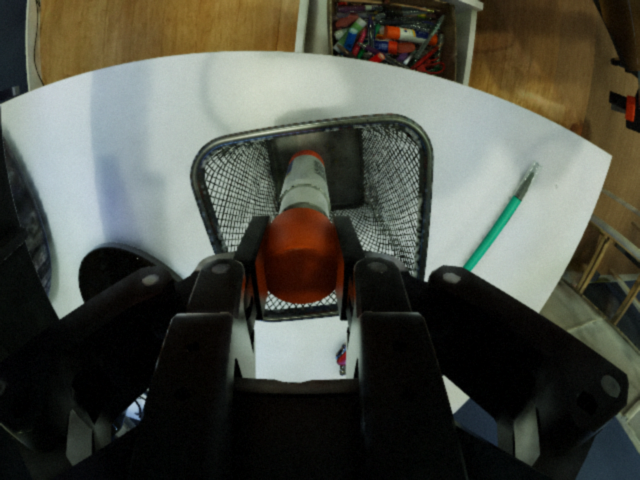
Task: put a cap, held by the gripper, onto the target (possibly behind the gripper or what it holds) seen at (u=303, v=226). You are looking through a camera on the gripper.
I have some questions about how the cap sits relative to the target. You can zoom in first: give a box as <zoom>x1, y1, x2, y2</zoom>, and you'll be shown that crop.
<zoom>250, 170, 390, 310</zoom>
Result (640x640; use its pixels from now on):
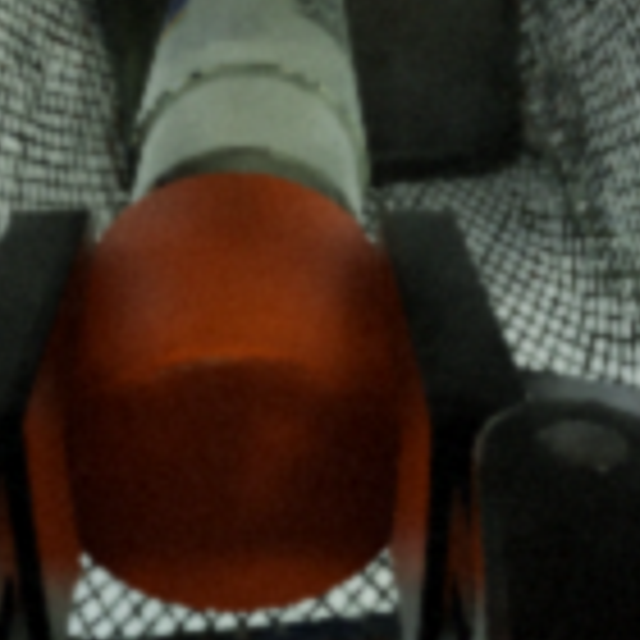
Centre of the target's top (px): (243, 258)
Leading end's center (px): (235, 304)
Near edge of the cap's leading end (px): (242, 170)
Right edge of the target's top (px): (365, 264)
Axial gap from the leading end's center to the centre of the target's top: 11.8 mm
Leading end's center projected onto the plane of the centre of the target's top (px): (238, 243)
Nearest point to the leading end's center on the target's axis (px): (240, 319)

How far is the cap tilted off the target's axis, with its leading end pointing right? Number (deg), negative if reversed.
-1

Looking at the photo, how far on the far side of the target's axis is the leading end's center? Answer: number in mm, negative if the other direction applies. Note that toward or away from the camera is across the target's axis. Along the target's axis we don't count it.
-1.6

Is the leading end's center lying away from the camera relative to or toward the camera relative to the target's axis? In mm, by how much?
Toward, 1.6 mm

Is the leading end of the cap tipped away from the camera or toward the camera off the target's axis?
Toward

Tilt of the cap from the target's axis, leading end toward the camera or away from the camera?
Toward
